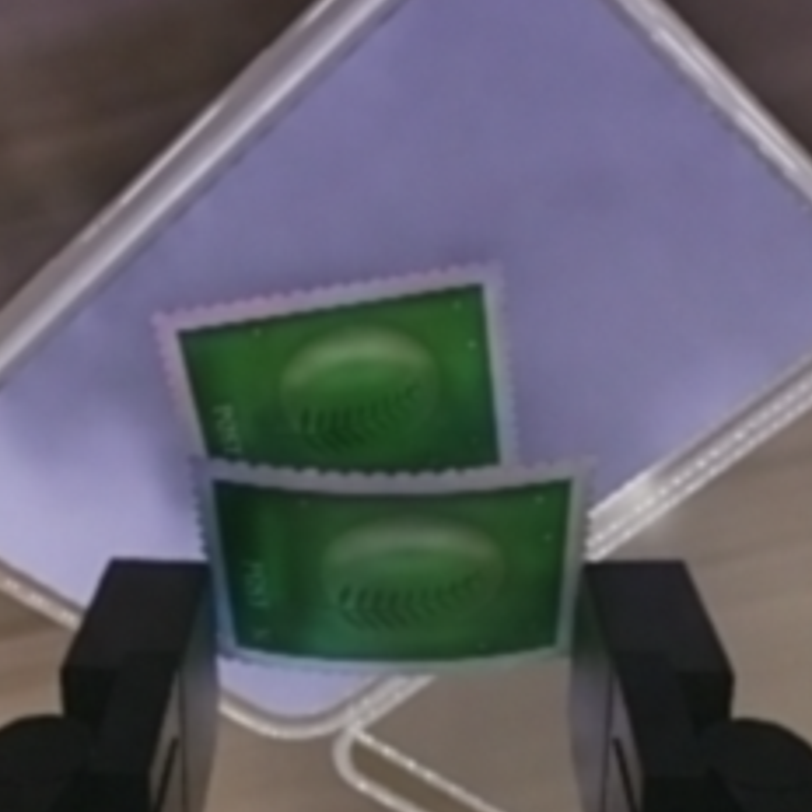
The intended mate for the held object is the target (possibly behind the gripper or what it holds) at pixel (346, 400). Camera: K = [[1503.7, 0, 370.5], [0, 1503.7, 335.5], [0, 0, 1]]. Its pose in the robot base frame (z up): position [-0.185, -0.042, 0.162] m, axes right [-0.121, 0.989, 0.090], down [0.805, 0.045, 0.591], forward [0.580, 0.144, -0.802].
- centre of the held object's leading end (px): x=394, y=559
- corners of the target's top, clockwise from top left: x=149, y=312, x=504, y=258, x=522, y=478, x=205, y=526
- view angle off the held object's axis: 51.0°
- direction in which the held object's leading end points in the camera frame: [0.01, -0.68, 0.74]
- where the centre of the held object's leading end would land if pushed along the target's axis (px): x=370, y=398

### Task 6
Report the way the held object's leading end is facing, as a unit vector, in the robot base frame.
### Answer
[-0.12, 0.09, -0.99]

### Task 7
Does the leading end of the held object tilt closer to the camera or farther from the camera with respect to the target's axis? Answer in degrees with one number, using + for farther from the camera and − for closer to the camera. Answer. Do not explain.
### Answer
-5.5

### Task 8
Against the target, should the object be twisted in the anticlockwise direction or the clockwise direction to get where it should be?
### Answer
anticlockwise

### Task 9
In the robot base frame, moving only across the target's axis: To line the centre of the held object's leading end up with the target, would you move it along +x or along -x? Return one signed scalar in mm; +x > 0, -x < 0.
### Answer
0.3

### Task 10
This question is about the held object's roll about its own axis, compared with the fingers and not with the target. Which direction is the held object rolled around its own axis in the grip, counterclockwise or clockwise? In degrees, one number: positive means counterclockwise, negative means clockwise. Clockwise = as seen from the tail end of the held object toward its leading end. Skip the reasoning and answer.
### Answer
0.9

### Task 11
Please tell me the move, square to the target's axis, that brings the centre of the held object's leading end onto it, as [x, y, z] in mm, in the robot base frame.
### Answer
[0.3, -2.2, 0.0]
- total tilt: 8.5°
